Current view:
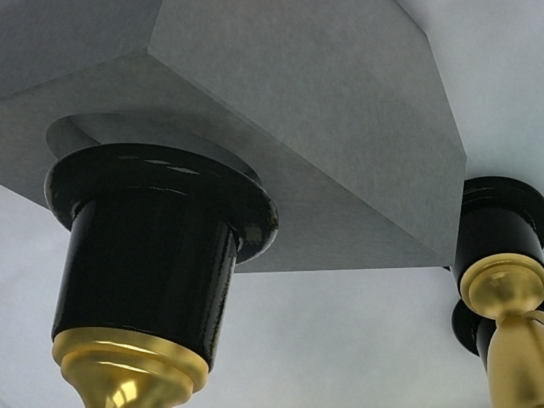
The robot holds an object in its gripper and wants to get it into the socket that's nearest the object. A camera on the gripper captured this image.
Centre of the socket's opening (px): [153, 168]
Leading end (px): [161, 207]
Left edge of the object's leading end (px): [45, 181]
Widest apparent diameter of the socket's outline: 226 px
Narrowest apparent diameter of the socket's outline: 82 px
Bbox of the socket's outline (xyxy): [46, 112, 262, 213]
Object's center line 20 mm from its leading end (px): [142, 298]
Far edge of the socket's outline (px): [144, 203]
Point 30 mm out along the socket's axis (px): [117, 291]
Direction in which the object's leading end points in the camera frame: [0.17, -0.83, 0.54]
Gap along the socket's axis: 15 mm
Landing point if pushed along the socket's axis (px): [179, 140]
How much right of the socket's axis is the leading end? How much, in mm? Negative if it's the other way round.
+4
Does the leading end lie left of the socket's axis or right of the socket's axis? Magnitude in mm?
4 mm right
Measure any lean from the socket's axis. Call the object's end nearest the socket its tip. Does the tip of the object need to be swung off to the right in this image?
Yes.
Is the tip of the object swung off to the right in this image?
No.
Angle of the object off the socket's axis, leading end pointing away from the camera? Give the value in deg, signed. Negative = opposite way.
+8
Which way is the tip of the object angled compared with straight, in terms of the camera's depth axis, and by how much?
Away from the camera, 8°
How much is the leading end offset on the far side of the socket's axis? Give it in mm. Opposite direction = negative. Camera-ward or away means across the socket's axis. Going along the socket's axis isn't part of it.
-20
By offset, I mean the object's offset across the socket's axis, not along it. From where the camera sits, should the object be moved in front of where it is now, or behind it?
behind
